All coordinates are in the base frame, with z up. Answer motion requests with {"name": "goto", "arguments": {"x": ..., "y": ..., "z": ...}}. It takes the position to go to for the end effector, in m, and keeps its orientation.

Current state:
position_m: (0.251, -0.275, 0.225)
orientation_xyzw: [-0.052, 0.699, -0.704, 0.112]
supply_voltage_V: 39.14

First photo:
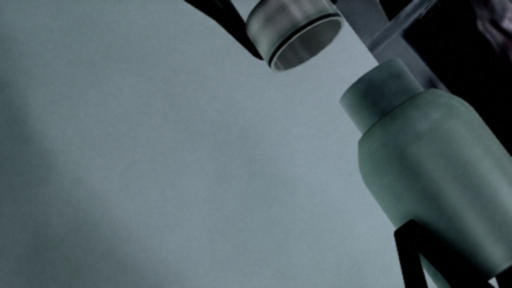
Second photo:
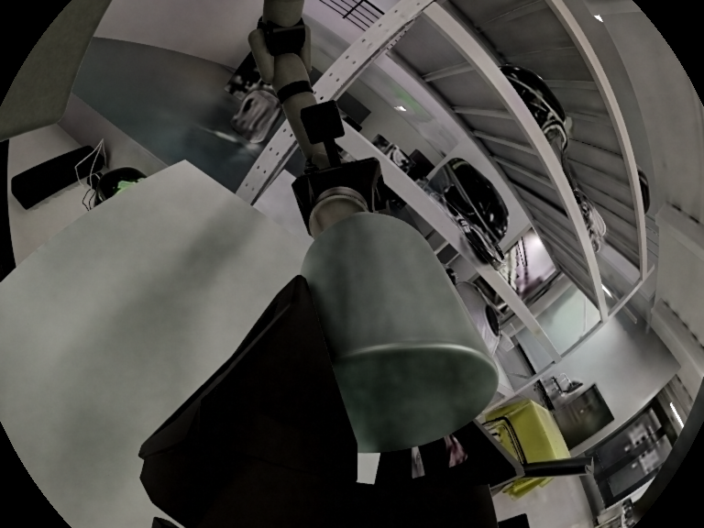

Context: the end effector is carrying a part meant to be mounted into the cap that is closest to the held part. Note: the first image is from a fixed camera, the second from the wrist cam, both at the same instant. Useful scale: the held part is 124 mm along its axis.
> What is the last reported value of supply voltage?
39.14 V

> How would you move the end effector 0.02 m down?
{"name": "goto", "arguments": {"x": 0.251, "y": -0.275, "z": 0.205}}
